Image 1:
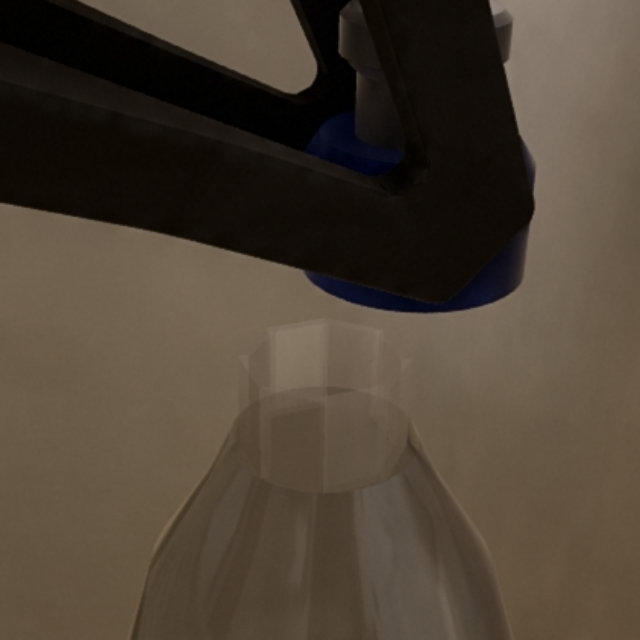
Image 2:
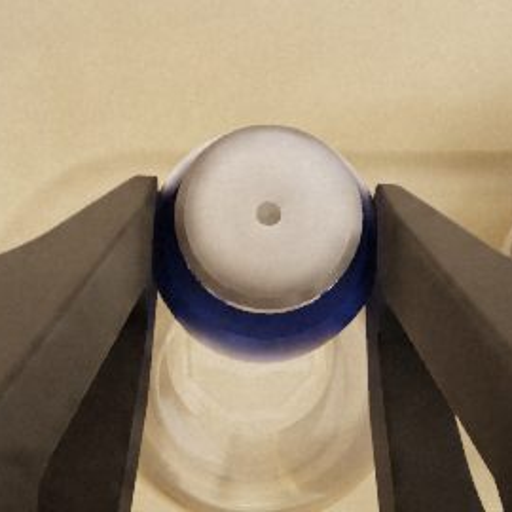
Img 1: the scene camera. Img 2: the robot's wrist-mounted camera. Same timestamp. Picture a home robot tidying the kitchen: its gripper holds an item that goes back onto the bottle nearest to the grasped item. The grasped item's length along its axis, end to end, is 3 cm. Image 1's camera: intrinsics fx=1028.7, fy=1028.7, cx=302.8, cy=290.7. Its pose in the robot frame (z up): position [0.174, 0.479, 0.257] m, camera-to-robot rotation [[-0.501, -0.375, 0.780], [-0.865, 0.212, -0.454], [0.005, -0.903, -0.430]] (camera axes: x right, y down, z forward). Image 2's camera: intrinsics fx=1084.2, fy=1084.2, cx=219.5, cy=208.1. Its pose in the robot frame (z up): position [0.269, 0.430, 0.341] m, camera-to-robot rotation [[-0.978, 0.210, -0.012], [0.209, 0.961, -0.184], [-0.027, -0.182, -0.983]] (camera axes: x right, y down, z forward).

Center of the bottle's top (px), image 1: x=324, y=357
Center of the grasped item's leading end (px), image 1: x=411, y=262
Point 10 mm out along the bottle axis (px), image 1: x=325, y=283
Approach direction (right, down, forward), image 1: [0.00, 0.90, 0.43]
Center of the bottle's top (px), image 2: x=249, y=345
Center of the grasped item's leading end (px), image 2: x=262, y=256
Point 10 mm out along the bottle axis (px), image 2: x=249, y=340
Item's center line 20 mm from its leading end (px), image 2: x=266, y=230
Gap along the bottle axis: 12.0 mm
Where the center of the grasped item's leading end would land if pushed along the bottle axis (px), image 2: x=261, y=268
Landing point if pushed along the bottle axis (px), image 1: x=406, y=351

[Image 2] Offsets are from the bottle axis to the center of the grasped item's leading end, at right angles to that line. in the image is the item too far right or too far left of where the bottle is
too far right

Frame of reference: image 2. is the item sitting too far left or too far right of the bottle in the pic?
too far right

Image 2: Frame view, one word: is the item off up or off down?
up

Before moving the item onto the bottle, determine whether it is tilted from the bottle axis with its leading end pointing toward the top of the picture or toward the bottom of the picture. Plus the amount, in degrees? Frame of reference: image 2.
0°

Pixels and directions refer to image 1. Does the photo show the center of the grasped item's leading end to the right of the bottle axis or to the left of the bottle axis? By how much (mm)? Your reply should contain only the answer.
10.0 mm right
